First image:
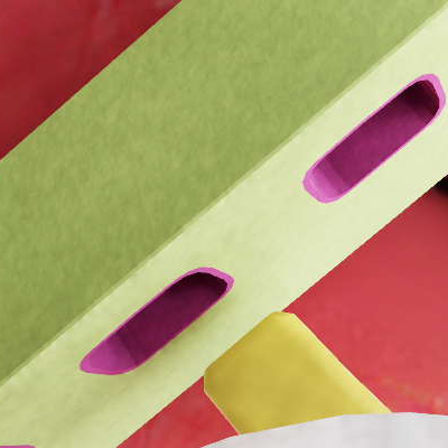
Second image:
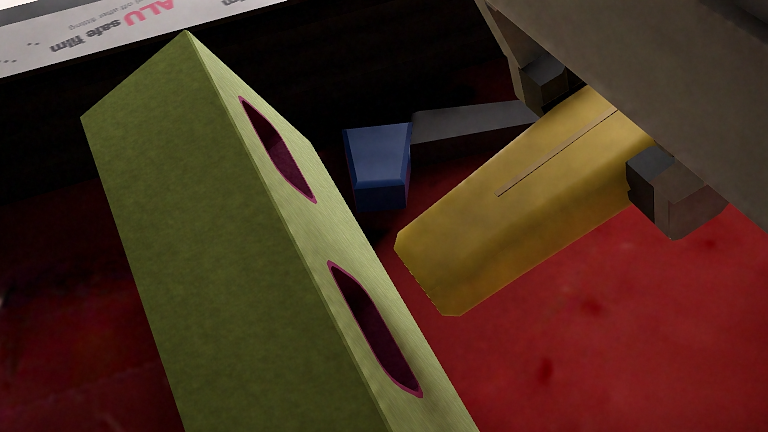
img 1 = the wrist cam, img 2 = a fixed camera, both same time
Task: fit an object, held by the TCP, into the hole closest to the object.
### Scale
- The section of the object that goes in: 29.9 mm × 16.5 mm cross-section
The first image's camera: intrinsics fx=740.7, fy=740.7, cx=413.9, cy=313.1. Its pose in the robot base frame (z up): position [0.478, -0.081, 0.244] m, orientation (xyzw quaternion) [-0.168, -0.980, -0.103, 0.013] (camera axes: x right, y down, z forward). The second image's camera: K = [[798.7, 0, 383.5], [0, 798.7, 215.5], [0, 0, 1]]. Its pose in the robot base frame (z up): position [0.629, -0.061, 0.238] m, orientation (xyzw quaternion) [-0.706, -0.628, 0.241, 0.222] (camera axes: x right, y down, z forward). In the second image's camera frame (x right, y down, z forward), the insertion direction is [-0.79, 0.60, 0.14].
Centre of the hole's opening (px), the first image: (159,323)
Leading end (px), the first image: (242,343)
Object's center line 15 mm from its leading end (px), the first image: (284,390)
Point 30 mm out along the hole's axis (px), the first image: (229,430)
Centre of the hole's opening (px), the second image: (374,327)
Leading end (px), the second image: (416,281)
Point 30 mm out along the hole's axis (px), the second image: (479,249)
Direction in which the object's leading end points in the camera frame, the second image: [-0.81, 0.58, -0.02]
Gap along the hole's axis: 12.1 mm
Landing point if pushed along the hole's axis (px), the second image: (378,309)
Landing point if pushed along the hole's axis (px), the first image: (215,304)

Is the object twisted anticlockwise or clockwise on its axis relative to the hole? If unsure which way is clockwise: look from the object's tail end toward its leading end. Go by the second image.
Clockwise

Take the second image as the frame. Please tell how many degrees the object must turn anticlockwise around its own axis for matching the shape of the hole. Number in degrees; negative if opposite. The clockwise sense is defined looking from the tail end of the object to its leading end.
13

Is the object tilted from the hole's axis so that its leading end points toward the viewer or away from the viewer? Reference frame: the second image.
Toward

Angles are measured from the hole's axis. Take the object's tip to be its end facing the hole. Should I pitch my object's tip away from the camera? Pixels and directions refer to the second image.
Yes.

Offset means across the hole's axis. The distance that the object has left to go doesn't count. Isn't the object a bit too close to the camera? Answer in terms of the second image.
No

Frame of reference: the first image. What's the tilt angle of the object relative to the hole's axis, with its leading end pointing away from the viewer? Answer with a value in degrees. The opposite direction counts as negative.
-7

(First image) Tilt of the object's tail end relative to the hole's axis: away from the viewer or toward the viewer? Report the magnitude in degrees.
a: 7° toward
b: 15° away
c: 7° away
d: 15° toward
c

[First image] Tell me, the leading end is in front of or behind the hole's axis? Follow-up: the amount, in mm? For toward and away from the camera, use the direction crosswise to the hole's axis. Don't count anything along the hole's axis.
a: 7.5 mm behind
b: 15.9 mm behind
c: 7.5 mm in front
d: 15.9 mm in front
a
